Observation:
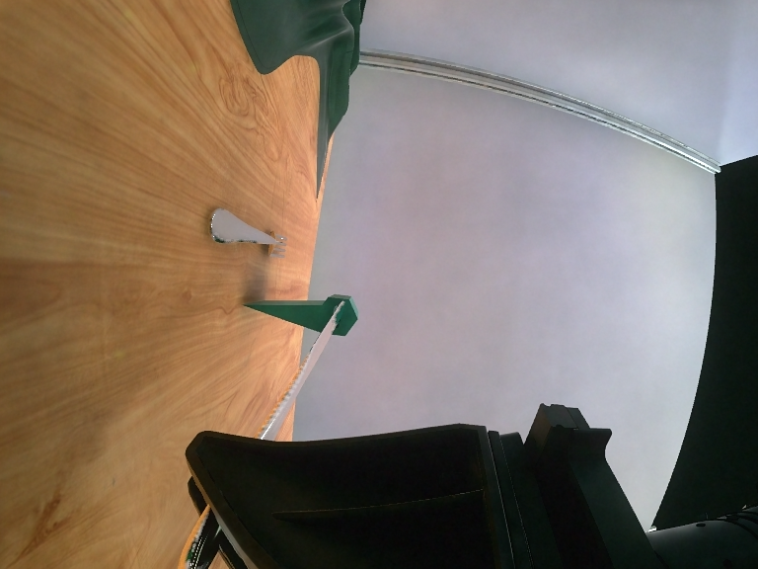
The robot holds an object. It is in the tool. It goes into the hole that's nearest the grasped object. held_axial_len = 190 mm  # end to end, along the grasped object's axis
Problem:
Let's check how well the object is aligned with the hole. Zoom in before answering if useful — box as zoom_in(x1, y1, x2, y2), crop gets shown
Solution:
zoom_in(300, 230, 400, 330)
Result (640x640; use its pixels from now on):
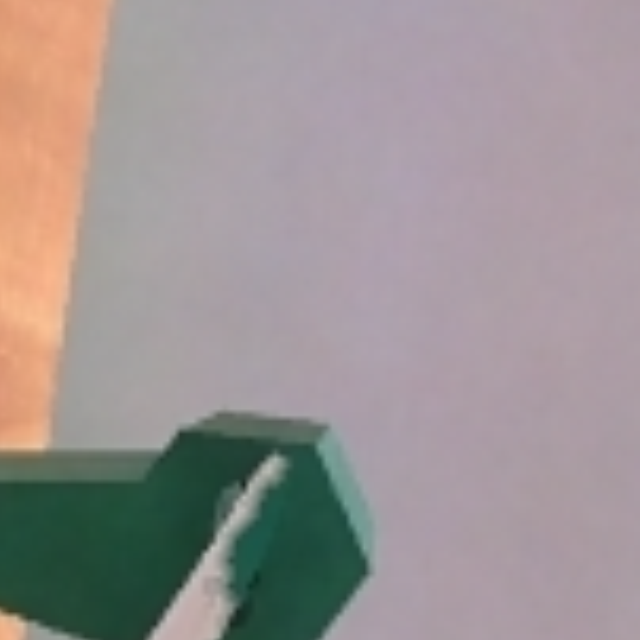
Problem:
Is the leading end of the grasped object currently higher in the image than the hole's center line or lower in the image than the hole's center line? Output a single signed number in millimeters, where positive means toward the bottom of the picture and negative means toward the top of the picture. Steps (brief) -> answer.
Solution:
Leading end at (286, 471), hole at (235, 556)
Gap along the axis ≈ 1.8 mm
Pushed straight in, it lands at (287, 470)
Its miss has a component of 85.6 px toward the top of the picture
Scale that way ≈ 9.96 px/mm
Offset = 85.6 / 9.96 = 8.6 mm
Final answer: -8.6
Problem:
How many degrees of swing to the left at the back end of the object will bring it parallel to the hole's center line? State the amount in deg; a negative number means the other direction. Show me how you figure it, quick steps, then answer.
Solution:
Leading end at (286, 471)
30 mm back along its center line: (217, 585)
If it were straight, that would be at (272, 490)
The difference has a component of 56.3 px to the left
At about 11.41 px/mm, that's 56.3 / 11.41 = 4.9 mm
Its back end leans asin(4.9 / 30) = 9° that way, so its leading end points to the right
Final answer: -9
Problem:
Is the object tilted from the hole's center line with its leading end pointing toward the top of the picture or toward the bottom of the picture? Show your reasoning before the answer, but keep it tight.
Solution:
Leading end at (286, 471)
30 mm back along its center line: (217, 585)
If it were straight, that would be at (272, 490)
The difference has a component of 97.0 px toward the bottom of the picture
At about 11.4 px/mm, that's 97.0 / 11.4 = 8.5 mm
Its back end leans asin(8.5 / 30) = 16° that way, so its leading end points toward the top of the picture
Final answer: up
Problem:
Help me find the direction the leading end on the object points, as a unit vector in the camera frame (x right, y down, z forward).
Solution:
[0.12, -0.29, 0.95]
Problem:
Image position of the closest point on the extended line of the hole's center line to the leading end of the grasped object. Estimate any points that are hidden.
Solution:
(234, 557)
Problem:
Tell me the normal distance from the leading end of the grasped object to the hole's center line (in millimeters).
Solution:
10.1 mm
